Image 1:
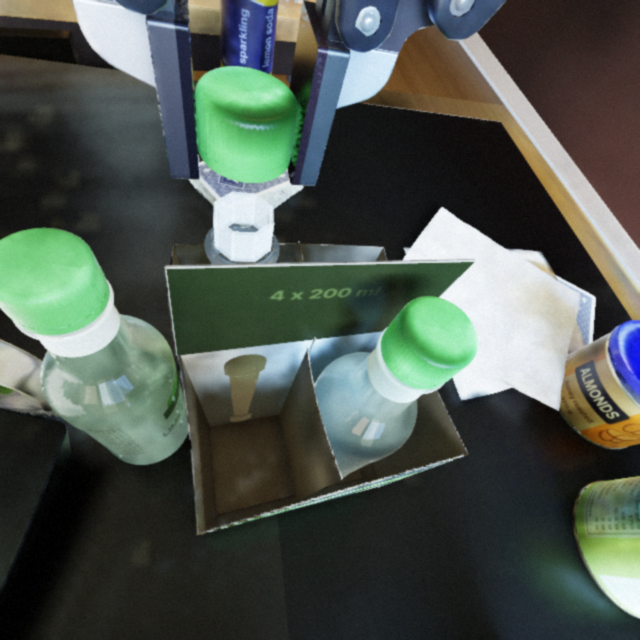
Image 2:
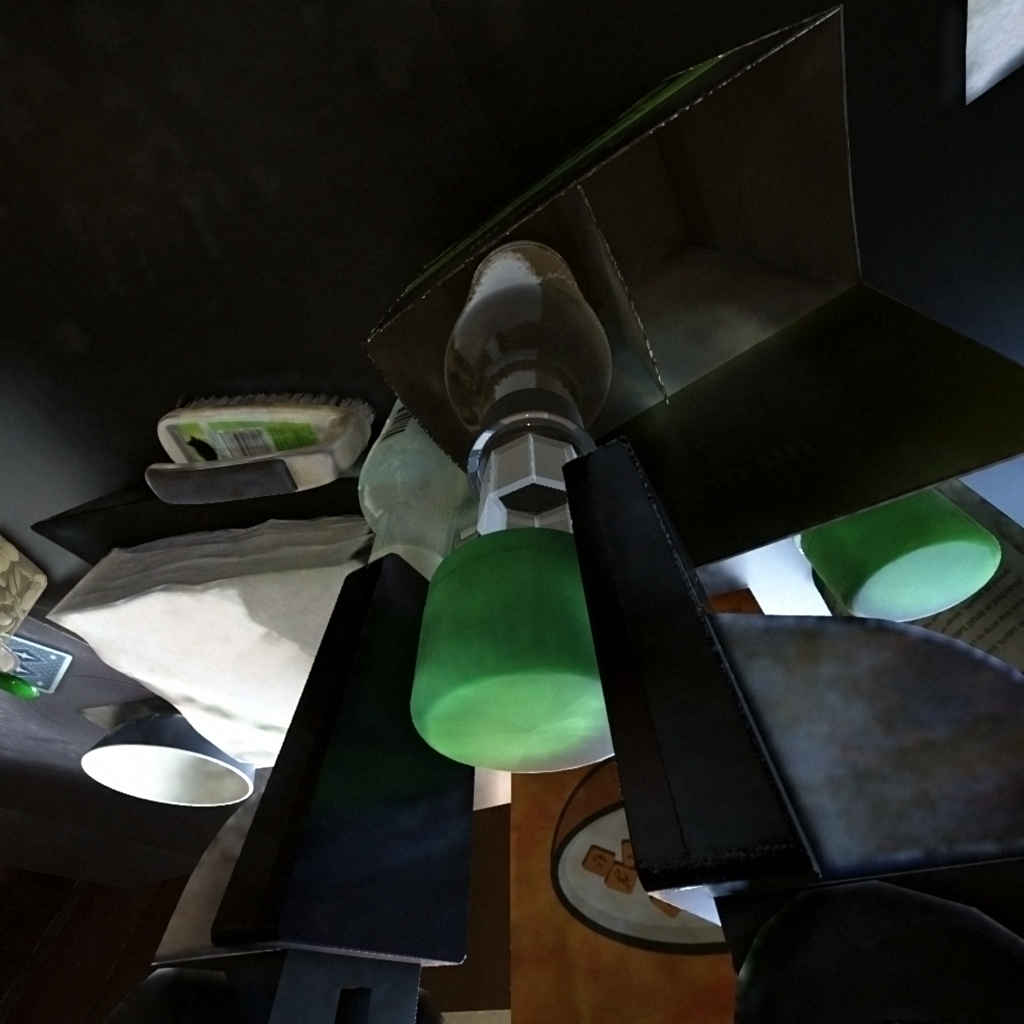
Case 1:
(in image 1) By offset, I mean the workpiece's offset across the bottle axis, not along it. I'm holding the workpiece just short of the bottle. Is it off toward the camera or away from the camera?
It's off away from the camera.

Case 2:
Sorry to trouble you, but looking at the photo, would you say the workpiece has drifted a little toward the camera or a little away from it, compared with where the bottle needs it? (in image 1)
away

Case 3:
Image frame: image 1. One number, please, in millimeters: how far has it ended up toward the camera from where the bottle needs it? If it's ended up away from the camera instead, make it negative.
-4.2 mm
